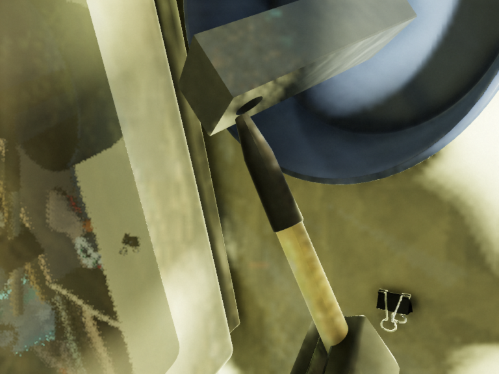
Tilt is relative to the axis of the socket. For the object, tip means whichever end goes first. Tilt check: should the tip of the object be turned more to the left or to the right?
left

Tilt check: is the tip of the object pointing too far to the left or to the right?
right

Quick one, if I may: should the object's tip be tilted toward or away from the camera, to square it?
Toward

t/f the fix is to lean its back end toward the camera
false

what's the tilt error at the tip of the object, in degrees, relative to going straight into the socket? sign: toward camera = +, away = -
-2°

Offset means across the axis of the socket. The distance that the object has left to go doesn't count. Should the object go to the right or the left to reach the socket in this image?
The right
